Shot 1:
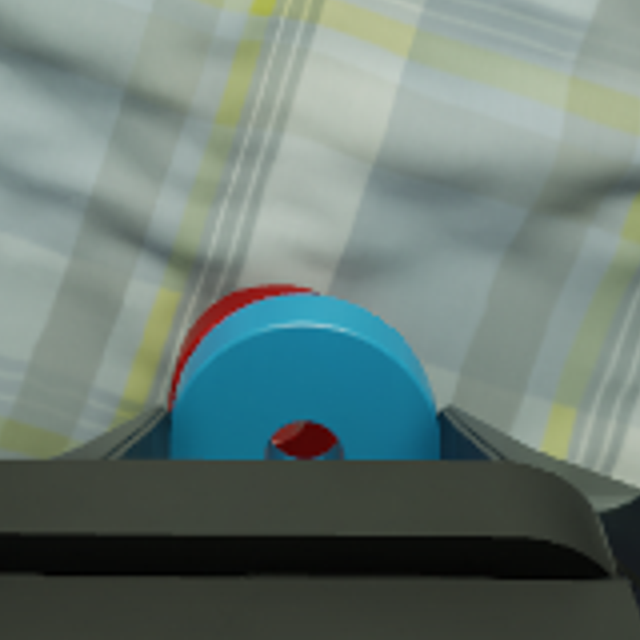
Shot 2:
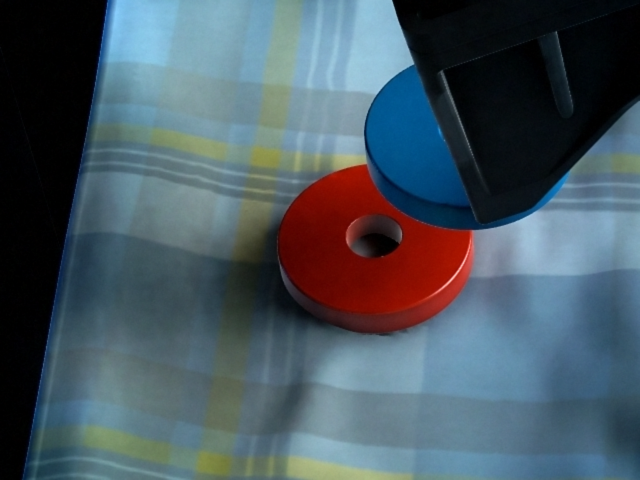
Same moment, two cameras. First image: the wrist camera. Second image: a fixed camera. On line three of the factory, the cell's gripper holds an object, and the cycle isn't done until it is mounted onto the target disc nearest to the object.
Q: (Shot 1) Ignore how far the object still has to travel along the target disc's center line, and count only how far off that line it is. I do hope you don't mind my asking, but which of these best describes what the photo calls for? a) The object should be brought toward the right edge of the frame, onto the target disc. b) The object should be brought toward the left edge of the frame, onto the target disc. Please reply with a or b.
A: b
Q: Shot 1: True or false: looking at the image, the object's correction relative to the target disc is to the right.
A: False
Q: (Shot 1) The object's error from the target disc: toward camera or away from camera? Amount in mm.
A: Toward camera, 22 mm.
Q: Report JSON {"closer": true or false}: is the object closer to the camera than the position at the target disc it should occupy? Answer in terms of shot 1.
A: {"closer": true}
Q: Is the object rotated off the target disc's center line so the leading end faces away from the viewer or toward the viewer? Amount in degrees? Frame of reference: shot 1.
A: 0.7 degrees away
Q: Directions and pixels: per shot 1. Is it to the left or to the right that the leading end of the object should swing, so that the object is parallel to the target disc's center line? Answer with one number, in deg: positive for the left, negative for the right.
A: -0.9
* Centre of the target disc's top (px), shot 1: (276, 412)
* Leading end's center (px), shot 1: (304, 421)
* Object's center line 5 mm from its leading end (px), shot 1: (304, 445)
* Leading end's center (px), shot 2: (469, 151)
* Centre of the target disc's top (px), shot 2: (374, 235)
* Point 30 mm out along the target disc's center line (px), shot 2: (363, 148)
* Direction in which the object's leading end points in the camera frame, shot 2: [0.08, 0.62, 0.78]
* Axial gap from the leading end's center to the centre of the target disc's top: 29 mm
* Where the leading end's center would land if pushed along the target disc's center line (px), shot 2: (474, 236)
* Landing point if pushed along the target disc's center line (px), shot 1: (305, 308)
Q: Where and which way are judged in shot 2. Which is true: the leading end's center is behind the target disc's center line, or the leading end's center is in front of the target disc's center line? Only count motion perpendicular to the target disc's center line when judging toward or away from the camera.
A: In front
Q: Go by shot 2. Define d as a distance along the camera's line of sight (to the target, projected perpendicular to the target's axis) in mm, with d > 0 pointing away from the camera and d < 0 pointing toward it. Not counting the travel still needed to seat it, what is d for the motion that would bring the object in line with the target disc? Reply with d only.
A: 3
